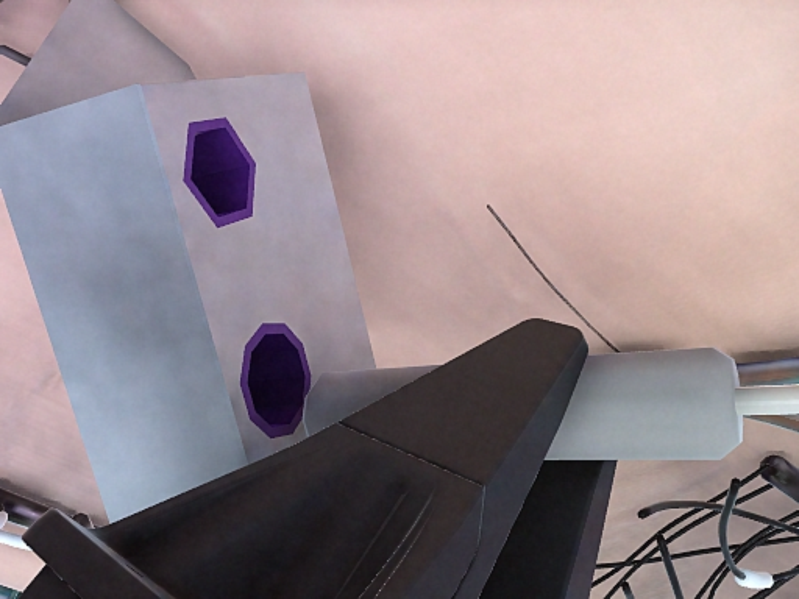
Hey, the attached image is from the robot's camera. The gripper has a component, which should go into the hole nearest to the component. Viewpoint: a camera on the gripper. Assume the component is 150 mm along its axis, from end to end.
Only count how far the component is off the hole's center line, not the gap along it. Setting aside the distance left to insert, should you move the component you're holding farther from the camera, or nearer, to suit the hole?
Nearer
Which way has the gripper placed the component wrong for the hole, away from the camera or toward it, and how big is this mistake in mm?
Away from the camera, 5.4 mm.
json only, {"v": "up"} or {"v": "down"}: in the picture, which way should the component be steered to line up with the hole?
{"v": "up"}
